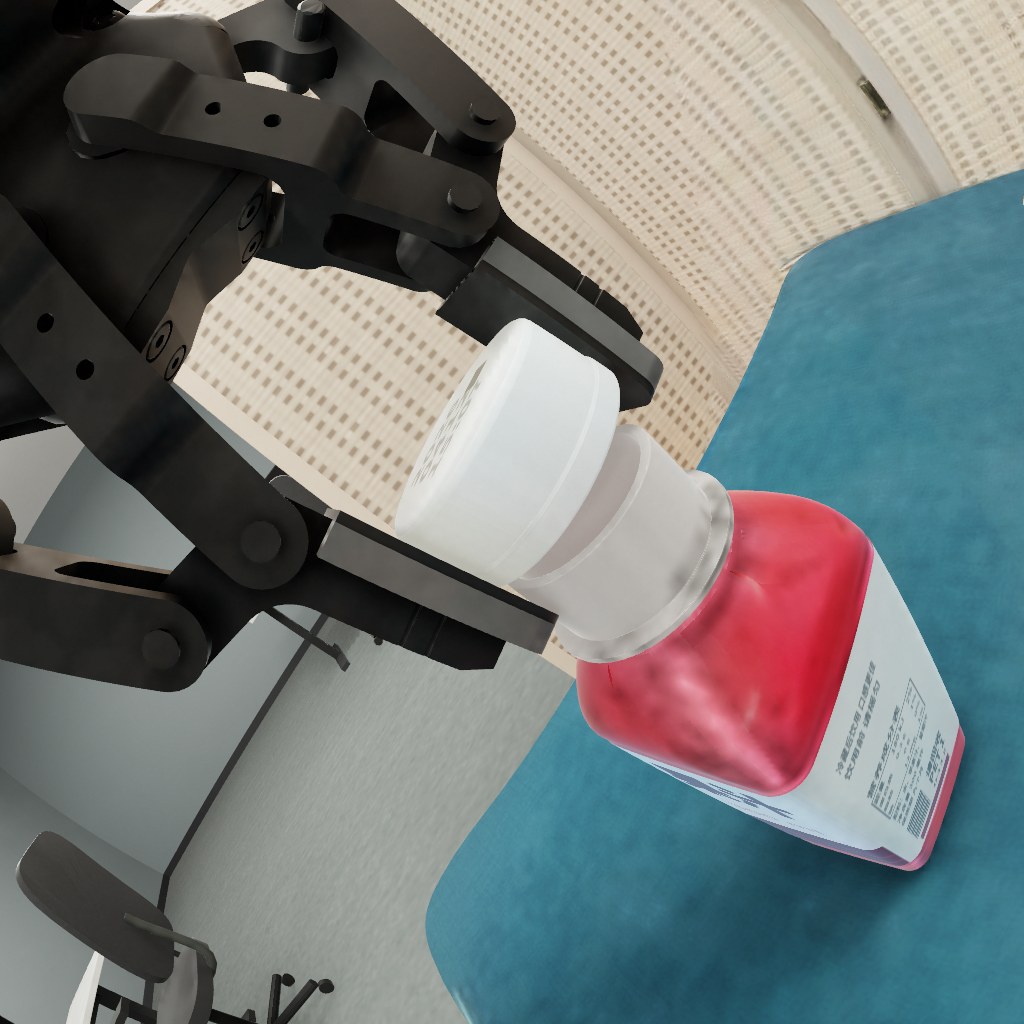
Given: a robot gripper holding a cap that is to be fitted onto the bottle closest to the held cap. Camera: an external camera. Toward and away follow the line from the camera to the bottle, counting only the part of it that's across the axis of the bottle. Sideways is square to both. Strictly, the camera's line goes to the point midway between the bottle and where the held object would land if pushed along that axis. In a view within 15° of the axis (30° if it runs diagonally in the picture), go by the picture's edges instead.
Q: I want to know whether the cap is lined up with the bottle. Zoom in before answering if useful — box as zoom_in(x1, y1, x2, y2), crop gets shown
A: zoom_in(340, 300, 690, 650)
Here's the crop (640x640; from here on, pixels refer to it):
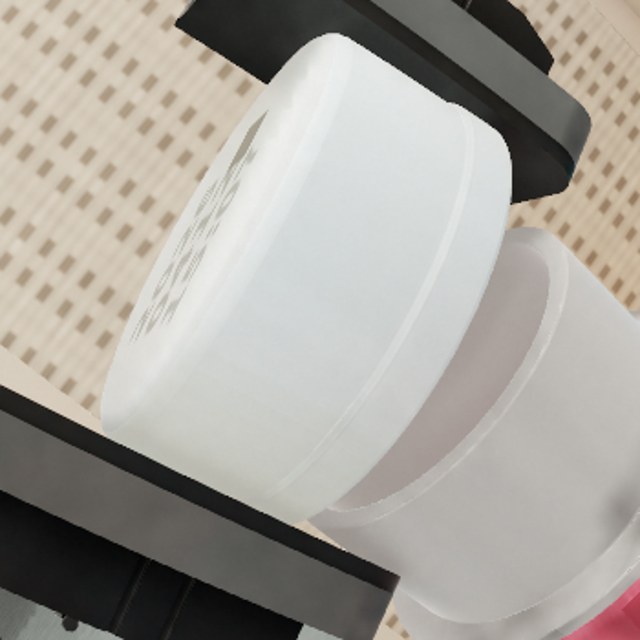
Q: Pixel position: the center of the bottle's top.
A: (420, 368)
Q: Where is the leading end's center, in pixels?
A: (368, 319)
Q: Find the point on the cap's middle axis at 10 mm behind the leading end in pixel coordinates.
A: (273, 264)
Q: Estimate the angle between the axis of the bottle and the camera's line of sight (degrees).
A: 67
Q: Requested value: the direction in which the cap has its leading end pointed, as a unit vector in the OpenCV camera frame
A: [0.84, 0.45, 0.31]
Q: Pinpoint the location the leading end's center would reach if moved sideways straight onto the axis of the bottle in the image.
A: (371, 326)
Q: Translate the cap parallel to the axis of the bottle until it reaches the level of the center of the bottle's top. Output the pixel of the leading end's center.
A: (416, 360)
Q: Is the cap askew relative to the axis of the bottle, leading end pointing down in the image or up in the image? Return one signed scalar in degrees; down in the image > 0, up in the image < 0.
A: -10
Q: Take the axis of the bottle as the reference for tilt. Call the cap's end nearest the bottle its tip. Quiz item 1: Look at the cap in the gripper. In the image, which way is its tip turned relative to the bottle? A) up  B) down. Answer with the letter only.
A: A
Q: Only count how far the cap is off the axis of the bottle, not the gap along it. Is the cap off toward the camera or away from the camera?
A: away from the camera
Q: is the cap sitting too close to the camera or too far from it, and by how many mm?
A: too far from the camera, 2 mm
